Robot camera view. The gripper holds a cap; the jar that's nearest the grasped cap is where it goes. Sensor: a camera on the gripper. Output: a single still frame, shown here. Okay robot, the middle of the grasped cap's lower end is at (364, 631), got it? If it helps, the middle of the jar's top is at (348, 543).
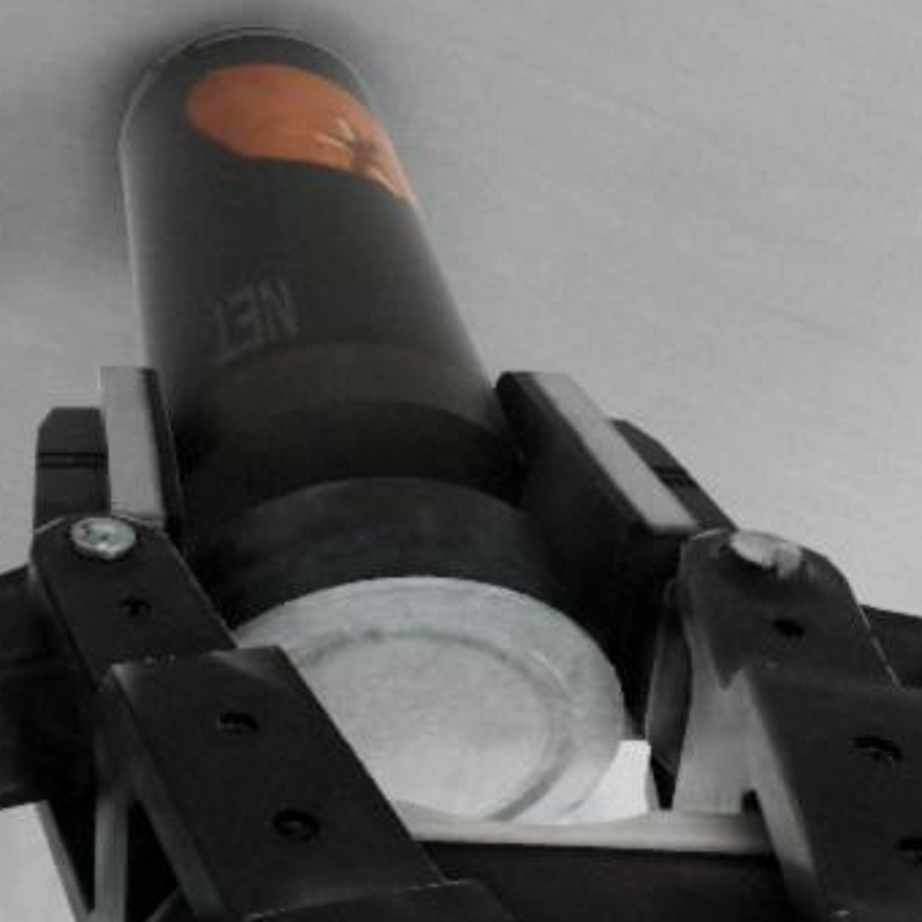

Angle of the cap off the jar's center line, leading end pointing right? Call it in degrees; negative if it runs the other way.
-0.4
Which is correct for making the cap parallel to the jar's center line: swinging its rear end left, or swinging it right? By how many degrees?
left, 0.4°
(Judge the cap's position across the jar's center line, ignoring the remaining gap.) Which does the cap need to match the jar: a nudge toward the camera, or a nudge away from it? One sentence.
It needs a nudge away from the camera.
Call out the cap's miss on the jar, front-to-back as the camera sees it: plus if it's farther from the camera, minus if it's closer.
-3.4 mm
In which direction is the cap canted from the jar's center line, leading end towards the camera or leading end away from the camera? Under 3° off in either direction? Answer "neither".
neither
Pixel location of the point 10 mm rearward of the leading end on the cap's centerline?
(386, 716)
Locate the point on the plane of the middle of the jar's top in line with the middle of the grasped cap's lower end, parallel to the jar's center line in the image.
(337, 522)
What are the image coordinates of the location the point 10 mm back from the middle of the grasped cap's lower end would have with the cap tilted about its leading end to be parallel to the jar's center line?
(385, 717)
